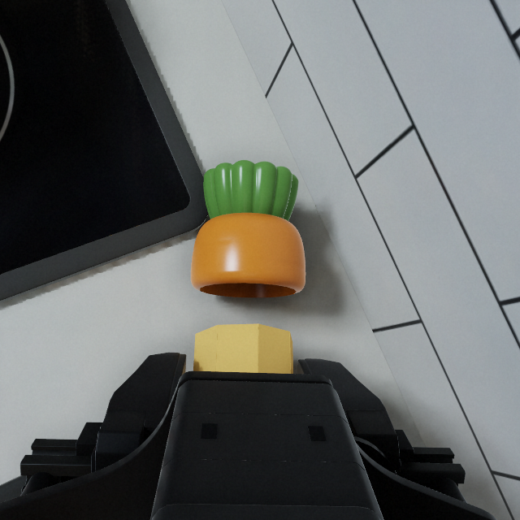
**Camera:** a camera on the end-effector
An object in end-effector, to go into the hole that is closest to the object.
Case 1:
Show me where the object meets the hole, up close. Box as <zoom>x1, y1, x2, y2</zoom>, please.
<zoom>180, 220, 370, 410</zoom>
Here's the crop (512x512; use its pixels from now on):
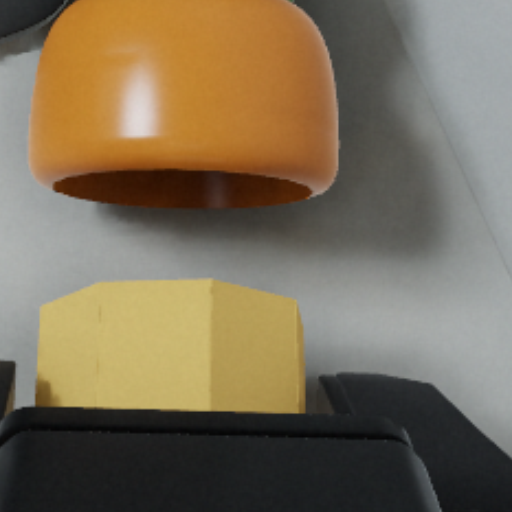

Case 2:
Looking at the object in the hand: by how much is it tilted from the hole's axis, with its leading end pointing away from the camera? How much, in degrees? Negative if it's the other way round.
12

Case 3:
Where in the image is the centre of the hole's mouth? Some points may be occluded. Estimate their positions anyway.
(182, 189)

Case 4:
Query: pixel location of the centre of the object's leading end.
(175, 316)

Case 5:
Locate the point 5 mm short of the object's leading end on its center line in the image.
(174, 359)

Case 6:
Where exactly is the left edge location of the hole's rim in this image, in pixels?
(51, 186)

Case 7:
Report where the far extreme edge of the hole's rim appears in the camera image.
(181, 207)

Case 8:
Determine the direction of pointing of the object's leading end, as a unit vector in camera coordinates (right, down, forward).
[0.01, -0.92, 0.40]

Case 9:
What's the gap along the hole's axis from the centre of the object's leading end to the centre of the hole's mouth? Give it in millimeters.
14.9 mm

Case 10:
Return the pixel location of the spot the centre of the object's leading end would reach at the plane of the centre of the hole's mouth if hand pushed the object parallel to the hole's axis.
(178, 190)

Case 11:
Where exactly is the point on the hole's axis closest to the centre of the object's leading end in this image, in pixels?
(179, 316)

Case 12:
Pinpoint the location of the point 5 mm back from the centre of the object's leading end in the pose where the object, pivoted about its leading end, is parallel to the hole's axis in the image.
(174, 360)

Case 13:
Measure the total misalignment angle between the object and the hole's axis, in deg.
12°
